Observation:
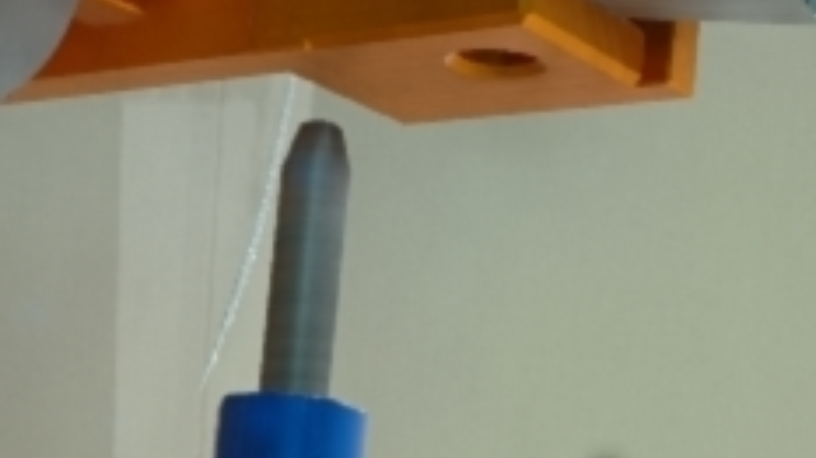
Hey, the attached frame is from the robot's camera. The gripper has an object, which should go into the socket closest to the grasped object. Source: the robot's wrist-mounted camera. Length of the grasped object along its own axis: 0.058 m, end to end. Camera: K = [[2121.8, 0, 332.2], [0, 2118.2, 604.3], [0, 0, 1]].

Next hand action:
Swing the object's rear end 6° away from the camera, pivoting on its leading end. Move the object 13.8 mm right and 12.1 mm towards the camera. Then slide it straight in.
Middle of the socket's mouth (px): x=496, y=62
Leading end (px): x=321, y=125
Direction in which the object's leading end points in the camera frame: [0.10, -0.99, 0.11]
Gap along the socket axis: 3.4 mm
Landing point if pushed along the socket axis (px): x=324, y=86
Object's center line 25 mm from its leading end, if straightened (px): x=294, y=419
